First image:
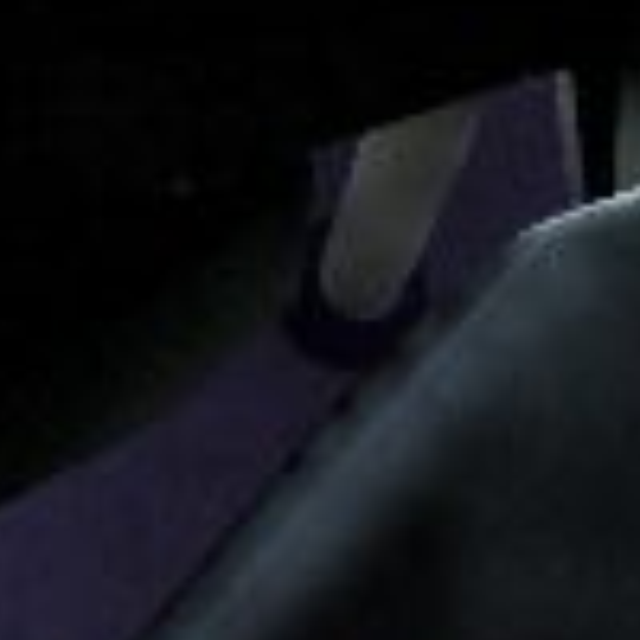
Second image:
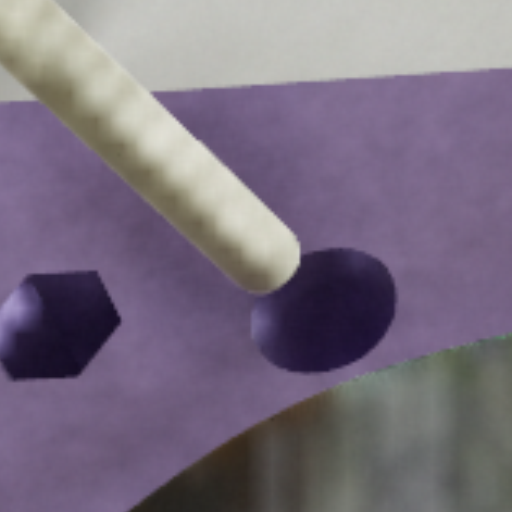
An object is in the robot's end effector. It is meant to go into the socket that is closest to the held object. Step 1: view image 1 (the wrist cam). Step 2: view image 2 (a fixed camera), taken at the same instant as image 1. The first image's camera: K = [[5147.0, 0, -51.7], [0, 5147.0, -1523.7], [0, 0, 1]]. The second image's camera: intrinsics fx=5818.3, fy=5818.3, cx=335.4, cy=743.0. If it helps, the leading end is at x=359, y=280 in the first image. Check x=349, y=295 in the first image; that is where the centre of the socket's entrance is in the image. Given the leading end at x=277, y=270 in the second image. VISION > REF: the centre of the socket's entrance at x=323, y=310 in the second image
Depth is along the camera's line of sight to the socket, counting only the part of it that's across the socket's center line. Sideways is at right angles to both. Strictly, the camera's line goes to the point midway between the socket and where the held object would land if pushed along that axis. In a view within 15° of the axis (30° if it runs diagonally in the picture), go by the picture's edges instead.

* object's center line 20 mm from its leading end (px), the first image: x=385, y=216
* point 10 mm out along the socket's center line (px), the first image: x=382, y=215
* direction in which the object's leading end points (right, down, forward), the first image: [-0.01, 0.50, 0.87]
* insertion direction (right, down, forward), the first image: [-0.16, 0.74, 0.65]
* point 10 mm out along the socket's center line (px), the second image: x=284, y=230
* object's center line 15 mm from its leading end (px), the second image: x=150, y=150
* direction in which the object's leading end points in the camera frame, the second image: [0.59, 0.51, 0.63]
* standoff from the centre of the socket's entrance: 5 mm
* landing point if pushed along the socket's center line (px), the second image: x=297, y=311
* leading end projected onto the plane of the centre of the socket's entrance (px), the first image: x=342, y=321
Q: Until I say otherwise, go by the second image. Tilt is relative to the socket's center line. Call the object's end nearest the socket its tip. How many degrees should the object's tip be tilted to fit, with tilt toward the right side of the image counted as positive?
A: -16.1°
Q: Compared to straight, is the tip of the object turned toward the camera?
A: Yes
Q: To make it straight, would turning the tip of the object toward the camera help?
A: No
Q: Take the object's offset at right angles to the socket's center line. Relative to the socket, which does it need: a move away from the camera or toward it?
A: toward
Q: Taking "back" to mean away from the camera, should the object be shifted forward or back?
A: forward
